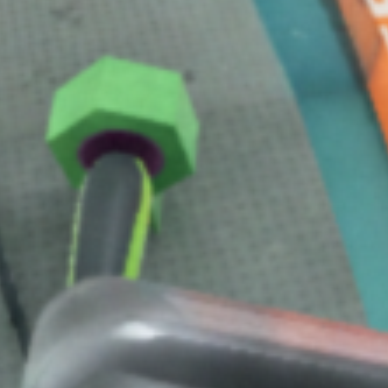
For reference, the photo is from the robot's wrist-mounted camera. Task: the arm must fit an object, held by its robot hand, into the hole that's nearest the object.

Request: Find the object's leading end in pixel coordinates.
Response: (120, 164)
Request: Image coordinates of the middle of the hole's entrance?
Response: (120, 158)
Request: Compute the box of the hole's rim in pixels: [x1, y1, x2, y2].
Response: [81, 132, 160, 182]
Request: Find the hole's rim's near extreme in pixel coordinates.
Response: (124, 132)
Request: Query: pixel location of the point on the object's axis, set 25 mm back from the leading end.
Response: (108, 247)
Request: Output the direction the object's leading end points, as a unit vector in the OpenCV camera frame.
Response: [0.09, -0.86, 0.50]
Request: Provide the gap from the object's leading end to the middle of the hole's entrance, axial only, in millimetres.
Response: 2.1 mm
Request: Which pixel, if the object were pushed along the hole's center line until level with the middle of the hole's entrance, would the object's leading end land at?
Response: (121, 157)
